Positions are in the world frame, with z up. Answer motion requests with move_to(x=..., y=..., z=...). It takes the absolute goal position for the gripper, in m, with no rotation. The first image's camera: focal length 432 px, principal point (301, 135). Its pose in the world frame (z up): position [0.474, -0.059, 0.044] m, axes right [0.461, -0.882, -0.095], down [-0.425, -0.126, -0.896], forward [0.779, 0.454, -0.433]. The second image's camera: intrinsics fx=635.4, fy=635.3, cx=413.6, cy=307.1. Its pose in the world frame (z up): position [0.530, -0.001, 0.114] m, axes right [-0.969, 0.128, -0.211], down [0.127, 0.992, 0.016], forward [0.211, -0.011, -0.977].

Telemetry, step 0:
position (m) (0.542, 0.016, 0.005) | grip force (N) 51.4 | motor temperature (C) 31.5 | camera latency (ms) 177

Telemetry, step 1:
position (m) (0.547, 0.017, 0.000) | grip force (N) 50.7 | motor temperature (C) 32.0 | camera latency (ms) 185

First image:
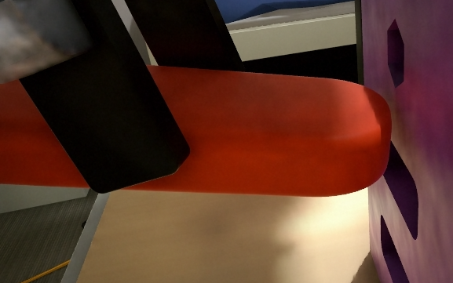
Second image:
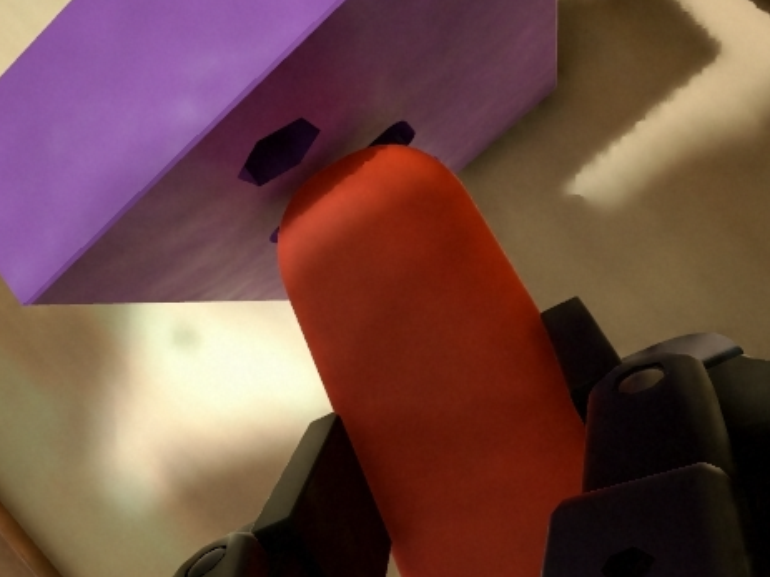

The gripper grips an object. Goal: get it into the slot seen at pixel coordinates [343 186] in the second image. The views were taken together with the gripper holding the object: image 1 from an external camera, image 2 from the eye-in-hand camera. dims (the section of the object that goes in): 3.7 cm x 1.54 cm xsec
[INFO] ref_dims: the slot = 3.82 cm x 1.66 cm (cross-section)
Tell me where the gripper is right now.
(0.547, 0.017, 0.000)

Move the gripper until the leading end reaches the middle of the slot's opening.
move_to(x=0.551, y=0.017, z=-0.014)

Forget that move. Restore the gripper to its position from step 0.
move_to(x=0.542, y=0.016, z=0.005)
